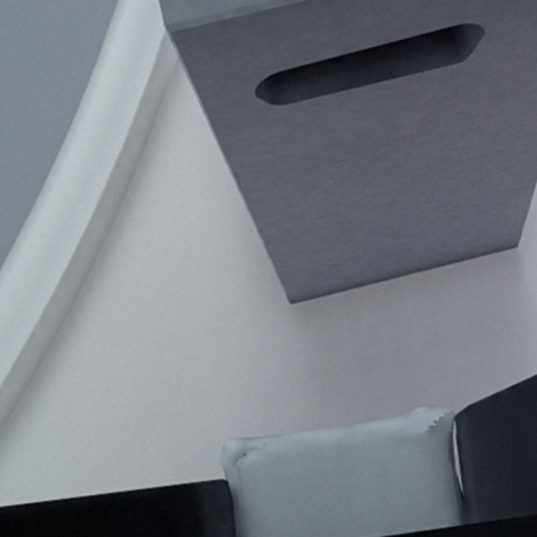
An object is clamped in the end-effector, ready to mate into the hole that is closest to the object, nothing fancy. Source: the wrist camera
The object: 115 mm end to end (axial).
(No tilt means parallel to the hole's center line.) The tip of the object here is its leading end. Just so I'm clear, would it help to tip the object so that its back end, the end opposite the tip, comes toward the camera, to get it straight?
Yes
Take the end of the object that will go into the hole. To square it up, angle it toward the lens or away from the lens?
Away from the lens
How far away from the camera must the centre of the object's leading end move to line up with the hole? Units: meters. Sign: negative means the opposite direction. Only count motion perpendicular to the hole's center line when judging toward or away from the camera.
-0.002
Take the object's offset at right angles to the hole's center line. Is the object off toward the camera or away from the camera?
away from the camera
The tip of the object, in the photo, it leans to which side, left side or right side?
right
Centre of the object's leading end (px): (335, 418)
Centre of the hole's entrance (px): (370, 65)
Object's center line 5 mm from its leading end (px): (342, 472)
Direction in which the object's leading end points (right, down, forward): [-0.14, -0.96, 0.23]
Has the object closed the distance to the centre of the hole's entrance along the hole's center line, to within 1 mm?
No
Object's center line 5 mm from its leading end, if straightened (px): (347, 471)
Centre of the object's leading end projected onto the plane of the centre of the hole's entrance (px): (260, 103)
